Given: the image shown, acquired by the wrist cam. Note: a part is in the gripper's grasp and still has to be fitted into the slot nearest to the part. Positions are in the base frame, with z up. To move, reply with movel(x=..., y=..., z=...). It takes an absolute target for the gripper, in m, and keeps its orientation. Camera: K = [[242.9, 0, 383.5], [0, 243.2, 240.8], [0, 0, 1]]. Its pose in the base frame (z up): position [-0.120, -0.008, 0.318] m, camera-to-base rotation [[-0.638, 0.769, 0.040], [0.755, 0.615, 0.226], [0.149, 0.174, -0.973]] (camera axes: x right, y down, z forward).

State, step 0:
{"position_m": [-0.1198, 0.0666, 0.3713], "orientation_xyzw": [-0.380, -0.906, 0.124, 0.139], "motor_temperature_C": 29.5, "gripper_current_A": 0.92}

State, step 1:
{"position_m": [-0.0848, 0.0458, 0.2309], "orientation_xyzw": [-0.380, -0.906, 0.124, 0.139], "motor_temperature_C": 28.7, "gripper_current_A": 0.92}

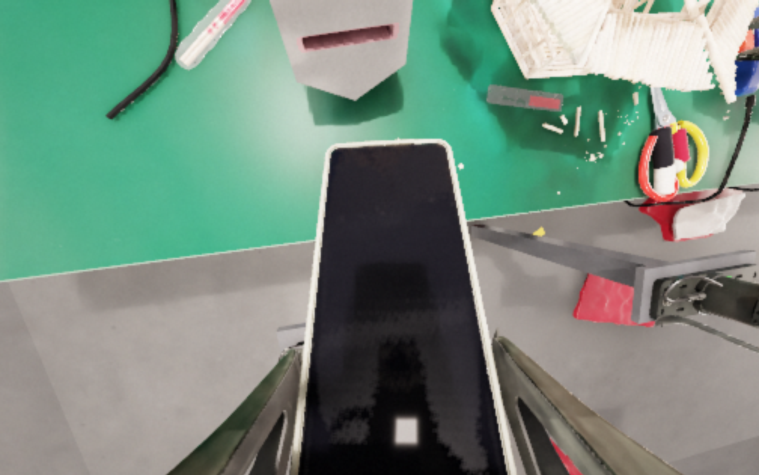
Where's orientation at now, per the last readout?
[-0.380, -0.906, 0.124, 0.139]
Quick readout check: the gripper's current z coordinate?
0.2309 m
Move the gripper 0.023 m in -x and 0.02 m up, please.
movel(x=-0.1078, y=0.0458, z=0.2509)
